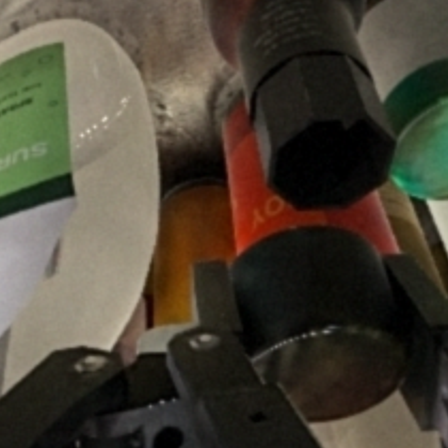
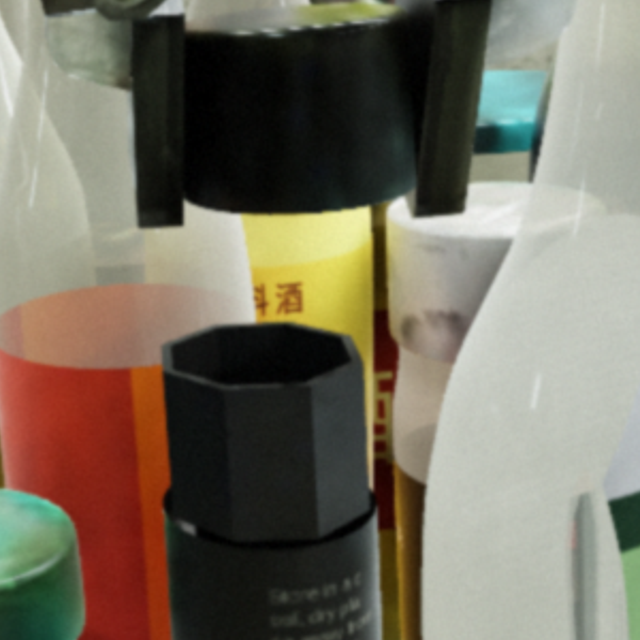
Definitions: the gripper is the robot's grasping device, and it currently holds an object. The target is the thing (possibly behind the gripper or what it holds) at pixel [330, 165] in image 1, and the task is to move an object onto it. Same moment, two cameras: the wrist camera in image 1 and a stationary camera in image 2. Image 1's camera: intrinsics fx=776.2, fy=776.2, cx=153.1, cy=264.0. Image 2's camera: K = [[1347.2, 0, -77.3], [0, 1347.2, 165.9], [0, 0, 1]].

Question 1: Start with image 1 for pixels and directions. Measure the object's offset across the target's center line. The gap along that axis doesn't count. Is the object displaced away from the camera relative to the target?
Yes
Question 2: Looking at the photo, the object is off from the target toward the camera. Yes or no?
No
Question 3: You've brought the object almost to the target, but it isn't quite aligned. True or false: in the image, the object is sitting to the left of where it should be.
True
